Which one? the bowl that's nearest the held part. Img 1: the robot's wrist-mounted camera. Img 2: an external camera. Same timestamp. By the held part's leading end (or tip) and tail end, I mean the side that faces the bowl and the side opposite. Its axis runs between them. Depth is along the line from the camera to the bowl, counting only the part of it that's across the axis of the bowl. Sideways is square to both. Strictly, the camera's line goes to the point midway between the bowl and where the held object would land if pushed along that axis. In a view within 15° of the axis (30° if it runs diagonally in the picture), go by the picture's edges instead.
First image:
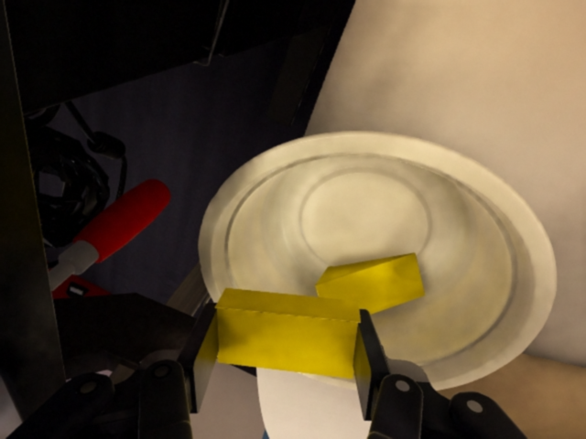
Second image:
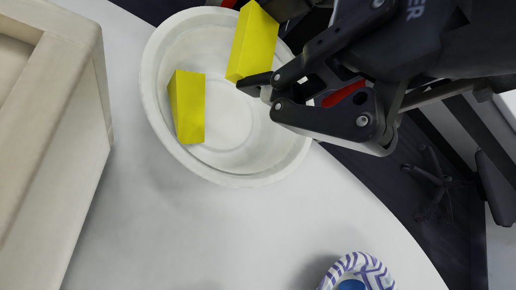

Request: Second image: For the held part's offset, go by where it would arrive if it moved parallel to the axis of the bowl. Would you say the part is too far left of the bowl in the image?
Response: Yes
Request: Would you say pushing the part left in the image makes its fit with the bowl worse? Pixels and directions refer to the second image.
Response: Yes
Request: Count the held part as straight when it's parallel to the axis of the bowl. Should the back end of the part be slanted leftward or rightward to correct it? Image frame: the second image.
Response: It should be slanted leftward.
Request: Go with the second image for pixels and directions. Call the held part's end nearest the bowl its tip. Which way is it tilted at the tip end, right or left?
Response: left
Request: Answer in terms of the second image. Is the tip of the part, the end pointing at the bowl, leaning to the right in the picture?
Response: No
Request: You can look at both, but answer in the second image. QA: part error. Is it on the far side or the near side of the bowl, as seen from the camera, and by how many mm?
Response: Far side, 18.5 mm
